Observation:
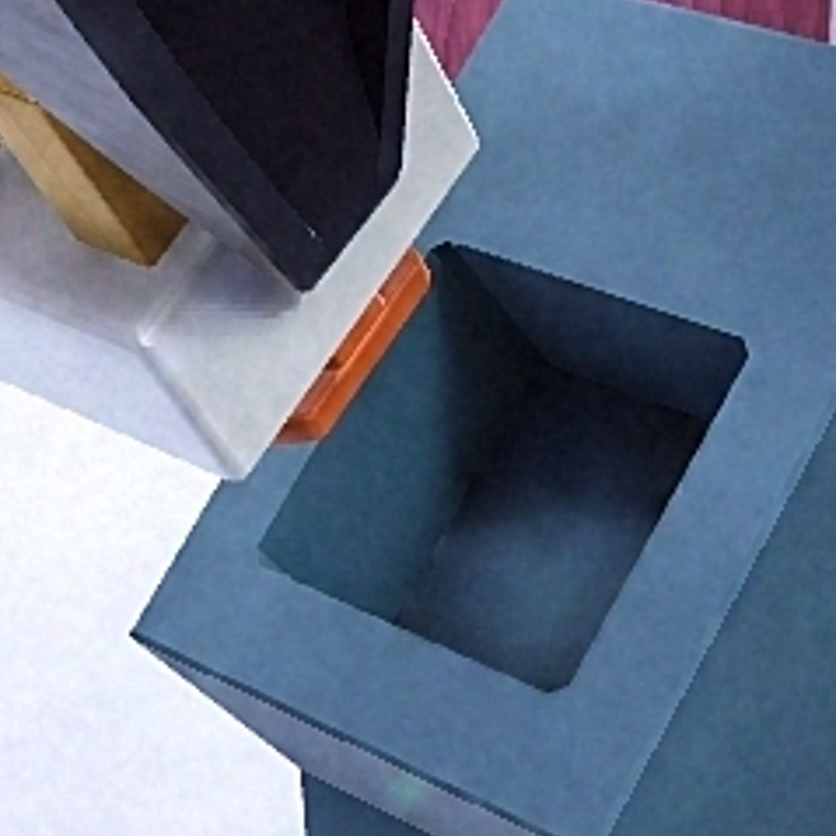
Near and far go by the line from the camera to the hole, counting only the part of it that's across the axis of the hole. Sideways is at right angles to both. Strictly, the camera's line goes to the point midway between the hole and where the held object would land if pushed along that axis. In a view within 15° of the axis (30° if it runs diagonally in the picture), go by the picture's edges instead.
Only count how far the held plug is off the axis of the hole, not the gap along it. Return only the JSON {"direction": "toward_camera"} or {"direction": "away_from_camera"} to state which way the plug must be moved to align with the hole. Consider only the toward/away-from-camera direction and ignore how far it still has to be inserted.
{"direction": "toward_camera"}

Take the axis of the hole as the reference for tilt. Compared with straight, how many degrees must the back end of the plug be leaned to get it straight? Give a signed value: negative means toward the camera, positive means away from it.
-2°

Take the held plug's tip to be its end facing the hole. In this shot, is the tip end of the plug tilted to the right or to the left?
It's tilted to the left.

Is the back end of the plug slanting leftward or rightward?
It slants rightward.

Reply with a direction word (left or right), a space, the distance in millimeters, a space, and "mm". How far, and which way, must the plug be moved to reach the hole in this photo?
right 5.4 mm
